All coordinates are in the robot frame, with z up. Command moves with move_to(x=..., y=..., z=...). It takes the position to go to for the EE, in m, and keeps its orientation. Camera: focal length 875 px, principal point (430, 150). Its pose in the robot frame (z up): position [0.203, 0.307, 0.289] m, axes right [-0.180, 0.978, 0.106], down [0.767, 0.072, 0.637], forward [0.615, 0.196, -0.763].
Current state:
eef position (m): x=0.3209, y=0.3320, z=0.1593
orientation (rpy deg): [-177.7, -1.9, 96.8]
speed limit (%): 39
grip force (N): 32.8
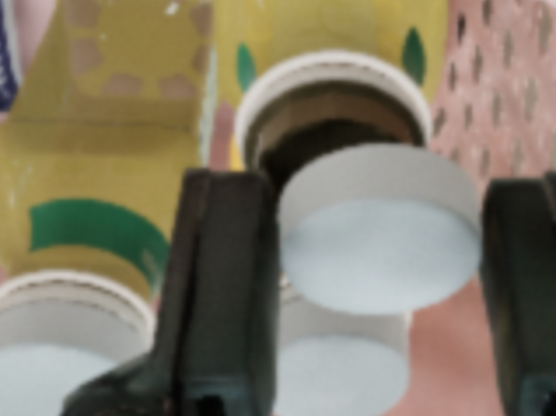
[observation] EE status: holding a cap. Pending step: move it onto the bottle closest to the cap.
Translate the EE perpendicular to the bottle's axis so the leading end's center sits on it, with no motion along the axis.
move_to(x=0.3223, y=0.3240, z=0.1593)
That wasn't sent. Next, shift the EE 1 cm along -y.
move_to(x=0.3209, y=0.3220, z=0.1593)
